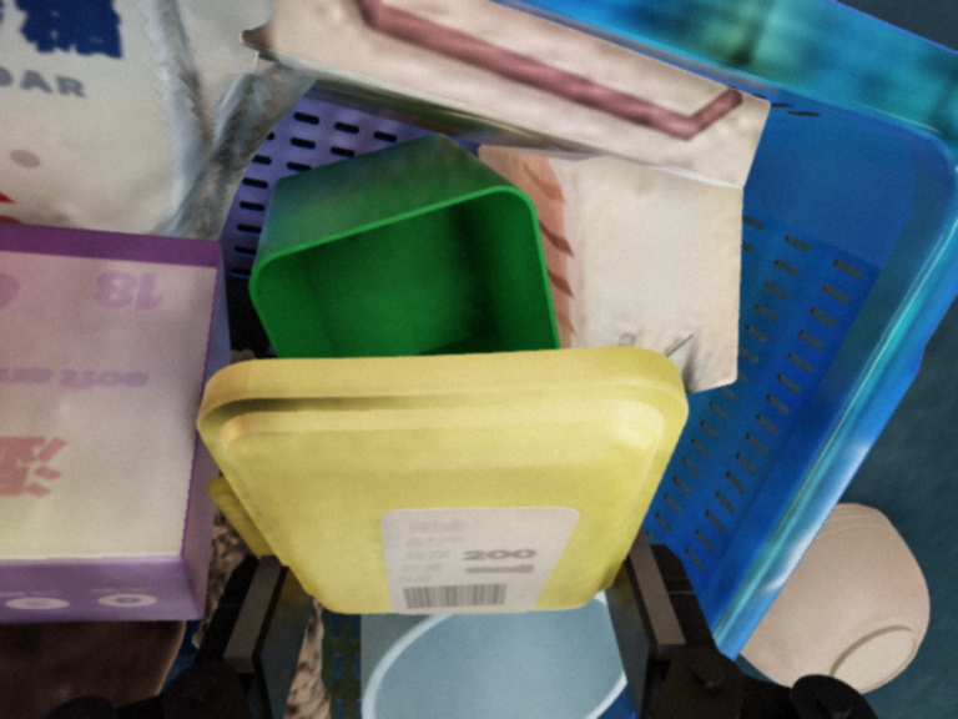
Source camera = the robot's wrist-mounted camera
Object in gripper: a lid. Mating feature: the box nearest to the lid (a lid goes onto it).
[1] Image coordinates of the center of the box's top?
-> x=433, y=373
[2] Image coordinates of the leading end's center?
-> x=432, y=495
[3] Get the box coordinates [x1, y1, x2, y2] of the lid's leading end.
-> [206, 347, 679, 578]
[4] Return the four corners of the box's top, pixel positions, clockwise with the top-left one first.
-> x=232, y=263, x=529, y=172, x=580, y=454, x=356, y=533
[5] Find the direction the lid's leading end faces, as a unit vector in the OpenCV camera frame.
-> [-0.01, -0.80, 0.60]
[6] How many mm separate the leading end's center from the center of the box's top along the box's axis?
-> 45 mm
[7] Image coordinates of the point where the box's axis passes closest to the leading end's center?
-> x=478, y=493
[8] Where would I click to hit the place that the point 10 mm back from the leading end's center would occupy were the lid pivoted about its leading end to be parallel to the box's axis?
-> x=443, y=532
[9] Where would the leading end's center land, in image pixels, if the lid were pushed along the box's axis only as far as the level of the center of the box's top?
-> x=397, y=373
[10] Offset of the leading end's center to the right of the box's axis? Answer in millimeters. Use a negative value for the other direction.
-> -8
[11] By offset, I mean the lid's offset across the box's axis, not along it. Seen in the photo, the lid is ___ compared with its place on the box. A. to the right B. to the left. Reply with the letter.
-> B
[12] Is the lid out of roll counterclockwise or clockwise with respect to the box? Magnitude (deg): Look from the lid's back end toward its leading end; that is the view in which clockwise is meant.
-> clockwise, 9°
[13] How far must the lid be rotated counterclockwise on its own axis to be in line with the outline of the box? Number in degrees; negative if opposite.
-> +9
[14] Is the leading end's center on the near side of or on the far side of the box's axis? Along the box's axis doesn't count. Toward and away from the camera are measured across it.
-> near side
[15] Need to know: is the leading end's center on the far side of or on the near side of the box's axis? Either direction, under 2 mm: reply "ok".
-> near side
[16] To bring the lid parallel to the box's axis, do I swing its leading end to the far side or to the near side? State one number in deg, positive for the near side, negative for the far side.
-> -20
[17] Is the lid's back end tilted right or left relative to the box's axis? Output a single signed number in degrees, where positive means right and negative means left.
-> -17
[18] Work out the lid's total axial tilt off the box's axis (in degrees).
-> 26°
